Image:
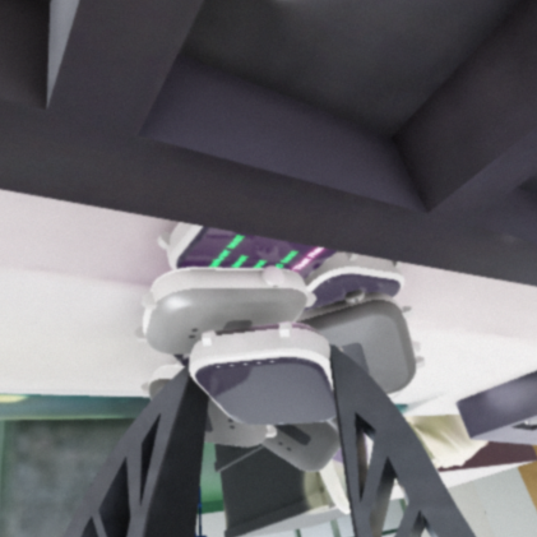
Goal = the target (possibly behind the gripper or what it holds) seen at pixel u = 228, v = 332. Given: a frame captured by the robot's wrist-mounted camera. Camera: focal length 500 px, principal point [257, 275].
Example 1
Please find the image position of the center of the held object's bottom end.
[273, 358]

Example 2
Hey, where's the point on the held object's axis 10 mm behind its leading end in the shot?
[272, 391]

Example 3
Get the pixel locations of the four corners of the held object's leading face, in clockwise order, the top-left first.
[191, 329], [315, 314], [343, 383], [241, 391]

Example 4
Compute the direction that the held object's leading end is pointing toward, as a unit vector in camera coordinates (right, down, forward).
[0.05, -0.81, 0.59]

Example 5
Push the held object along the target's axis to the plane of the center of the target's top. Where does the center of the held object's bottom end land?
[266, 328]

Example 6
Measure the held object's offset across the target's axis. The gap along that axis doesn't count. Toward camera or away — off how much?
2.7 mm away from the camera.

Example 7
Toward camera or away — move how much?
2.7 mm toward the camera.

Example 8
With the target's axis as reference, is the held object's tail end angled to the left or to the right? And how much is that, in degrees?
13.5 deg left

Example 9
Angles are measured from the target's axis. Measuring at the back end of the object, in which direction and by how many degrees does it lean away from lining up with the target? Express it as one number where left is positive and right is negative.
+13.5°

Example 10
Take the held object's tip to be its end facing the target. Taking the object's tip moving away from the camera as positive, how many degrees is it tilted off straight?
5.8°

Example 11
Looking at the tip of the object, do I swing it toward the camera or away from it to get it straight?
Toward
